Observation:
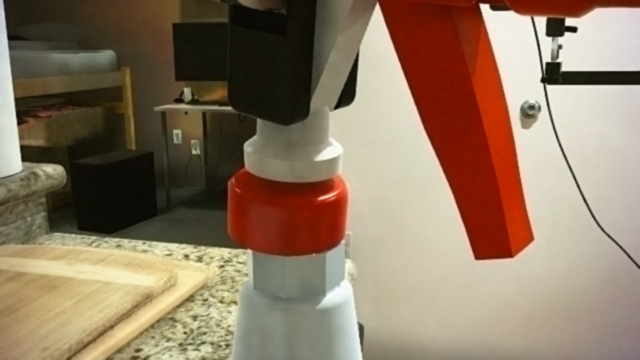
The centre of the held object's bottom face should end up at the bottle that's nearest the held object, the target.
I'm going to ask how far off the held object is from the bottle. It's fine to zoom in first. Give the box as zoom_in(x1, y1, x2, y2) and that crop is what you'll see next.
zoom_in(210, 110, 420, 320)
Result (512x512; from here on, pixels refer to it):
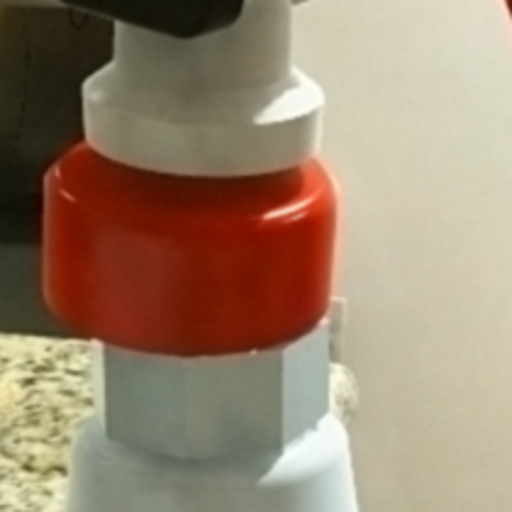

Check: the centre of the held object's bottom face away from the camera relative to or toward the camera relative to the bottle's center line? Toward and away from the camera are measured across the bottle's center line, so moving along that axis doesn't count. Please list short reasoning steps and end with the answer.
Bottom at (188, 288), bottle at (208, 316)
Gap along the axis ≈ 2.6 mm
Pushed straight on, it lands at (188, 309)
Its miss has a component of 7.1 px away from the camera
Scale that way ≈ 2.77 px/mm
Offset = 7.1 / 2.77 = 2.6 mm
Final answer: Away

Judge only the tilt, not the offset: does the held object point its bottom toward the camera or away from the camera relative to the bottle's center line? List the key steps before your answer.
If it were straight, the held object would be seen about 73° from end-on
It's seen about 64° from end-on
Its tail end leans 73 - 64 = 9° toward the camera, so its bottom points away from the camera
Final answer: Away

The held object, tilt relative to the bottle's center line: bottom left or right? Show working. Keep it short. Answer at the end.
Bottom at (188, 288)
20 mm back along its center line: (194, 124)
If it were straight, that would be at (185, 117)
The difference has a component of 9.0 px right
At about 9.0 px/mm, that's 9.0 / 9.0 = 1.0 mm
Its tail end leans asin(1.0 / 20) = 3° that way, so its bottom points left
Final answer: Left
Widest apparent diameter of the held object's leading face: 287 px
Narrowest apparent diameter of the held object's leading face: 124 px
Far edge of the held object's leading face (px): (188, 231)
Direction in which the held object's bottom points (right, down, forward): [-0.05, 0.93, 0.36]
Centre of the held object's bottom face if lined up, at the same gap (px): (208, 294)
